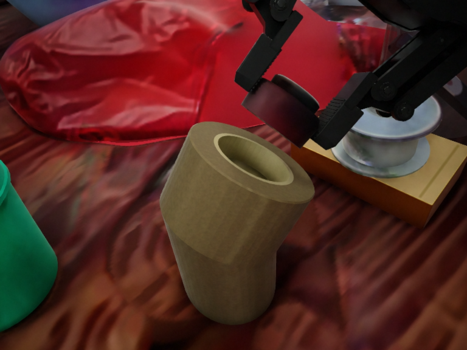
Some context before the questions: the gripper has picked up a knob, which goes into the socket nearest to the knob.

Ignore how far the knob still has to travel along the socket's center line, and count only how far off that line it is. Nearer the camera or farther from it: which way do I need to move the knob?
Nearer the camera.

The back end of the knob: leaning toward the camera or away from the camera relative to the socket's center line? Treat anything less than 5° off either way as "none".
away

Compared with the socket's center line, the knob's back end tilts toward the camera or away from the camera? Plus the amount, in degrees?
16.3° away

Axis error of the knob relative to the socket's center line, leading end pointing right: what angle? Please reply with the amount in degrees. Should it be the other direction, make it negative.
-7.9

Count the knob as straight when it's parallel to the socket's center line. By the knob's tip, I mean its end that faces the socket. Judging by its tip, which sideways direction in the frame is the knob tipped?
Left

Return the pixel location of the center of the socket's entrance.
(254, 157)

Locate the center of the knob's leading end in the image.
(270, 126)

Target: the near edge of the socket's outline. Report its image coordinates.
(246, 171)

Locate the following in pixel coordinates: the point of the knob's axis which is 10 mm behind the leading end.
(286, 105)

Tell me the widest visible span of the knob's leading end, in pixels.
75

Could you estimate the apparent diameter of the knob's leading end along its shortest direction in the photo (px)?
1

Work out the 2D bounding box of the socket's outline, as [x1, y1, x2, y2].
[218, 135, 289, 182]

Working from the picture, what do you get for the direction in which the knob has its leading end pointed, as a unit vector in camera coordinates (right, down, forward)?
[-0.59, 0.79, 0.15]

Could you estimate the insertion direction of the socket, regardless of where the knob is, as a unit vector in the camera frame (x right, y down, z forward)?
[-0.43, 0.80, 0.42]

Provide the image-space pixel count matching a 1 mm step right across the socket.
2.6

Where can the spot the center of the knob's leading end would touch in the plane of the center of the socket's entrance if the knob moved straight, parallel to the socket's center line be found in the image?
(255, 153)

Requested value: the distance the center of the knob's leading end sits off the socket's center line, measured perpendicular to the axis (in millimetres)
5
